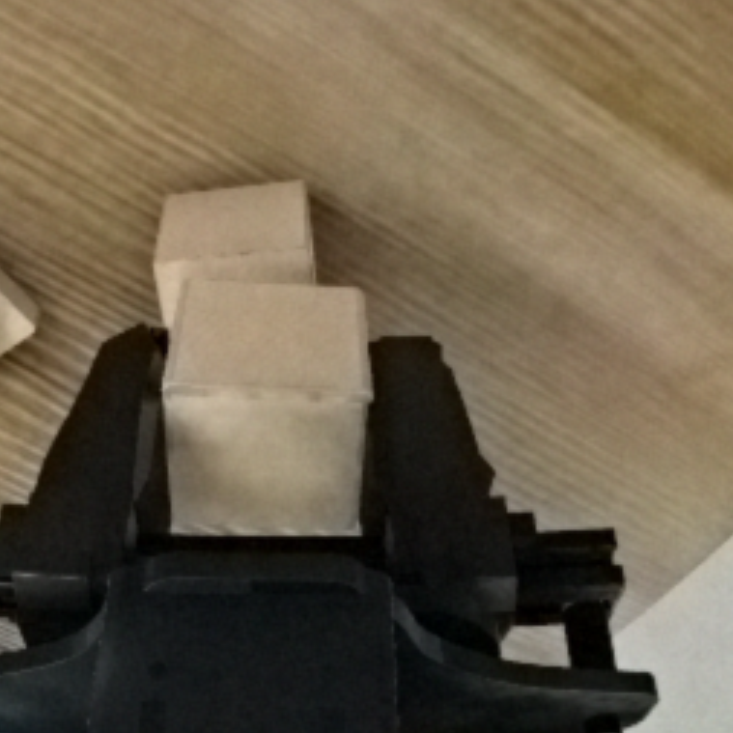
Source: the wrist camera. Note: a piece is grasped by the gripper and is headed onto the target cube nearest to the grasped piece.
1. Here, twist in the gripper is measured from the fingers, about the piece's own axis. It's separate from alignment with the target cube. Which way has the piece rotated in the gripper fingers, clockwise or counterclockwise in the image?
Clockwise
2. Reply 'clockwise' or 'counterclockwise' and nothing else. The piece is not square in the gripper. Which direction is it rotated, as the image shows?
clockwise
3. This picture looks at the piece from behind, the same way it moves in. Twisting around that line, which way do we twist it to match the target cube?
Counterclockwise.
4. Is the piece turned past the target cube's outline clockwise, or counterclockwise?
clockwise
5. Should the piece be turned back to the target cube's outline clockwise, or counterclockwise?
counterclockwise
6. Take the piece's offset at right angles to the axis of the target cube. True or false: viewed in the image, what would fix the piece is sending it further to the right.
False
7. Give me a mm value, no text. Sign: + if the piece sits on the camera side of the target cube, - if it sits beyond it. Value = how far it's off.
6.3
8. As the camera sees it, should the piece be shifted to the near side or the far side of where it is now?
the far side
